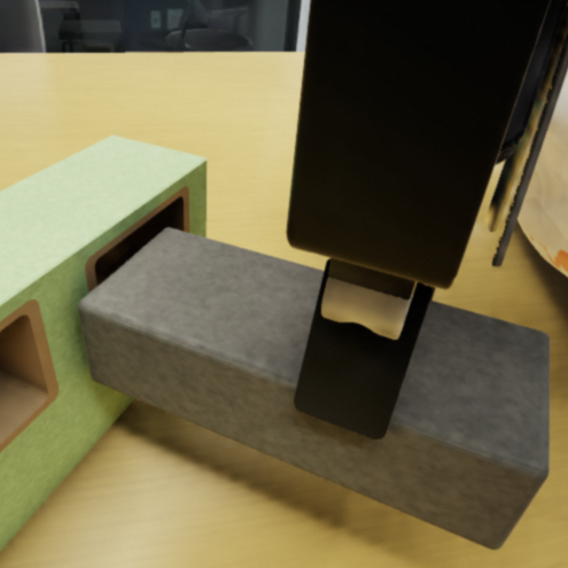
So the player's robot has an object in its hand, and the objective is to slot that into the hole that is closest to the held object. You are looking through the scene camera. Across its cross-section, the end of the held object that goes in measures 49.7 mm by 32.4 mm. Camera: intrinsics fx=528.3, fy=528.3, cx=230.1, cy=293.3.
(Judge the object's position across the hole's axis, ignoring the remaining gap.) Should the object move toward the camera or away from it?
away
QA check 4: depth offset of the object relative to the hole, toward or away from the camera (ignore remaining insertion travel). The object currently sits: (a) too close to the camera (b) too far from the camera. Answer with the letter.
a
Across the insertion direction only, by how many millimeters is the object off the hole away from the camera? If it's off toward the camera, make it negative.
-7 mm
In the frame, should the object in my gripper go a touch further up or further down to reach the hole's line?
up
